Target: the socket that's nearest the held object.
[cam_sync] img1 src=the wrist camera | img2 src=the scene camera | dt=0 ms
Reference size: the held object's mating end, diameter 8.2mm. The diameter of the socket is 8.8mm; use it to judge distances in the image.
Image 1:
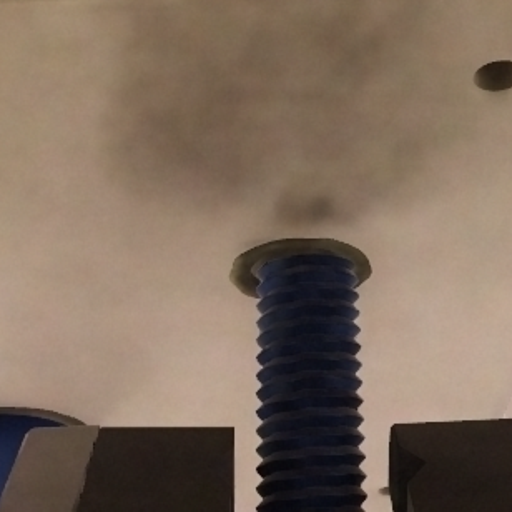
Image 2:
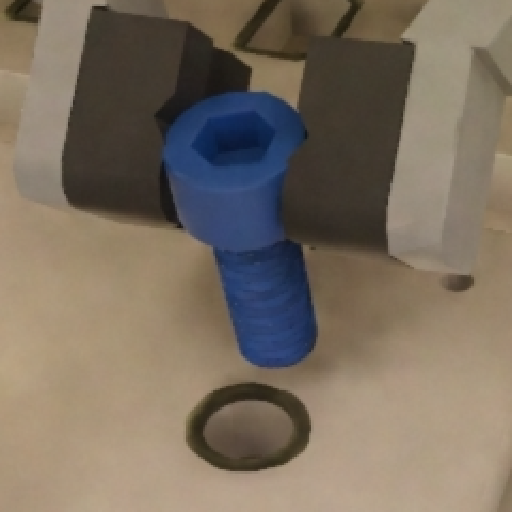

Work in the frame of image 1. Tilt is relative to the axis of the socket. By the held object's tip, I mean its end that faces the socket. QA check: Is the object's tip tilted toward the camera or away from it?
The tip is tilted 11.2° toward the camera.
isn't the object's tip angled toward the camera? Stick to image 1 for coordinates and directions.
yes
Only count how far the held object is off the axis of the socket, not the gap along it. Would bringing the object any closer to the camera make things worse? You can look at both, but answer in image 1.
Yes
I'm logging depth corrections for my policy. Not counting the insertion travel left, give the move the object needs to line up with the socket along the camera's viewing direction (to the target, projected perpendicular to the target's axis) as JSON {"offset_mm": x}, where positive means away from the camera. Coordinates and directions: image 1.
{"offset_mm": 8.7}
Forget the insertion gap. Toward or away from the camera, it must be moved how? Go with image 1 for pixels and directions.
Away from the camera
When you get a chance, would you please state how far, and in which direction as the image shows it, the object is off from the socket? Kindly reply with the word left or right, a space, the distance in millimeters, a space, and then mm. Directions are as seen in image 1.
right 0.6 mm
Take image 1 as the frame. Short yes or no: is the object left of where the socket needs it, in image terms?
No
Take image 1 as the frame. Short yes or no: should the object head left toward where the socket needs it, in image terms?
Yes
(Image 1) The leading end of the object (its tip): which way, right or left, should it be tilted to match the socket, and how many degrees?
Left, 2.2°
